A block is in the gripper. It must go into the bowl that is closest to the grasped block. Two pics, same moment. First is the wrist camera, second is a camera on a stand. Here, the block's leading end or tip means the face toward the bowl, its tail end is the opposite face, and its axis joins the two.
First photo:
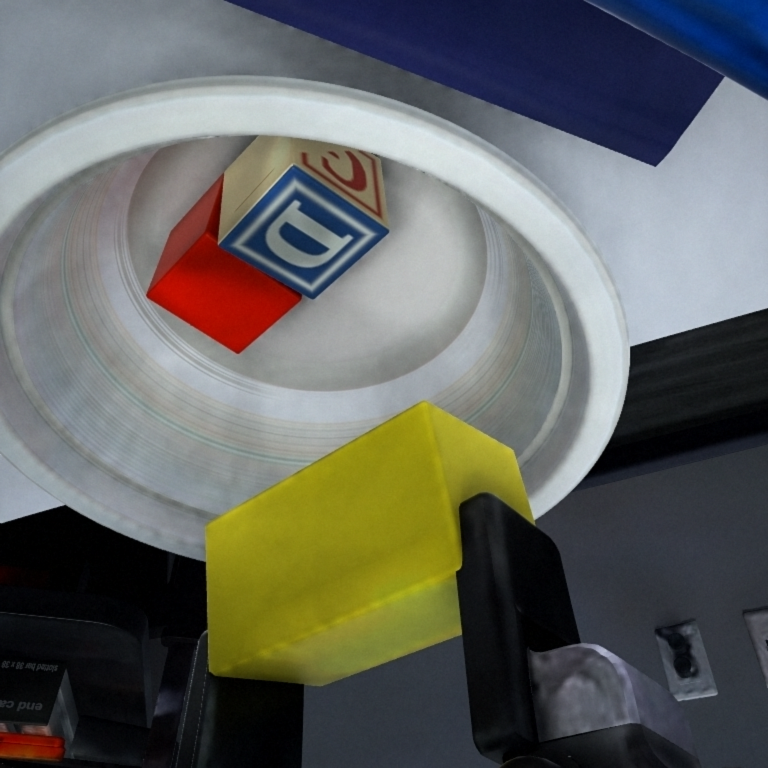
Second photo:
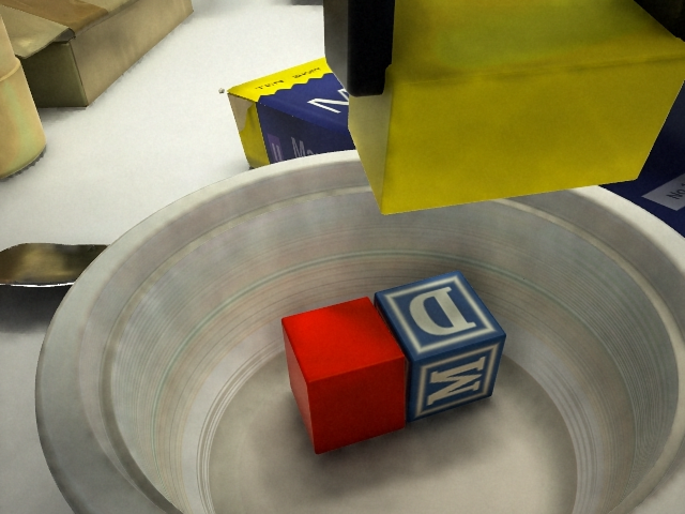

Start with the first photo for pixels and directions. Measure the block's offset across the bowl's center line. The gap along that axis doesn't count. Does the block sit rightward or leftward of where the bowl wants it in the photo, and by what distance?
Rightward, 16 mm
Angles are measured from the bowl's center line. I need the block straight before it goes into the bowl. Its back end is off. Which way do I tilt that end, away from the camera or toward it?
Toward the camera.
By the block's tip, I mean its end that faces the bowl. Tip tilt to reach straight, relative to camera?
8° away from the camera.
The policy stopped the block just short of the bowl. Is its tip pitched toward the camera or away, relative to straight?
Its tip is pitched toward the camera.
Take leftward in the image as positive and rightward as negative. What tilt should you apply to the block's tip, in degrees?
-11°
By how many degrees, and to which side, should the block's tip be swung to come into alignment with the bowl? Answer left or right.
11 degrees, right
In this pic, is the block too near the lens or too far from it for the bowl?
Too near
